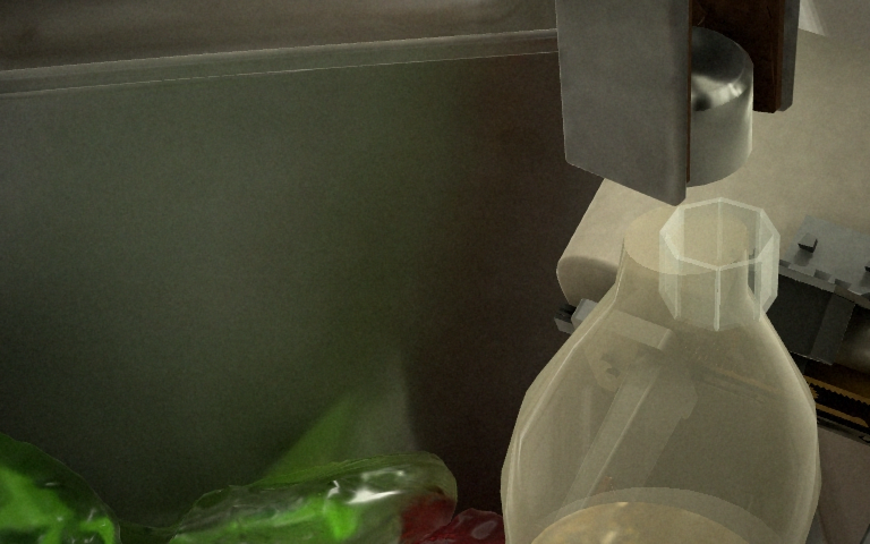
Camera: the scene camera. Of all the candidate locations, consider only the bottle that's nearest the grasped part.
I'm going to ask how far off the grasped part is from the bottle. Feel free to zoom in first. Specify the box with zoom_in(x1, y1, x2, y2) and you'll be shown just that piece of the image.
zoom_in(470, 20, 870, 420)
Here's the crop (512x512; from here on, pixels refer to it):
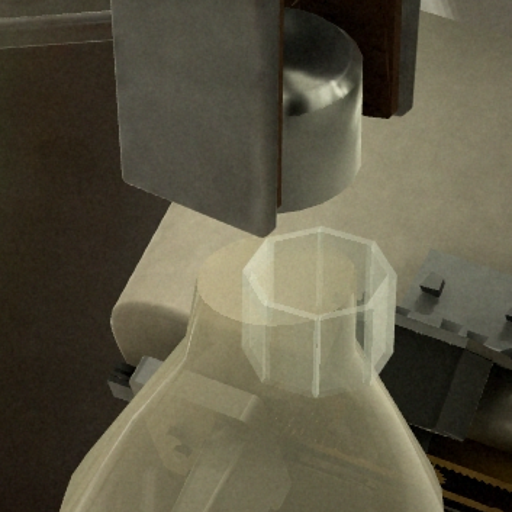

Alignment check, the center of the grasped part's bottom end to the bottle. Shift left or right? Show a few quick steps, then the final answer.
Leading end at (265, 157), bottle at (320, 271)
Gap along the axis ≈ 22.2 mm
Pushed straight on, it lands at (264, 269)
Its miss has a component of 56.0 px left
Scale that way ≈ 6.21 px/mm
Offset = 56.0 / 6.21 = 9.0 mm
Answer: right
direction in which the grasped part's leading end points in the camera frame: [0.06, 0.78, 0.62]
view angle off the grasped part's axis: 54 degrees
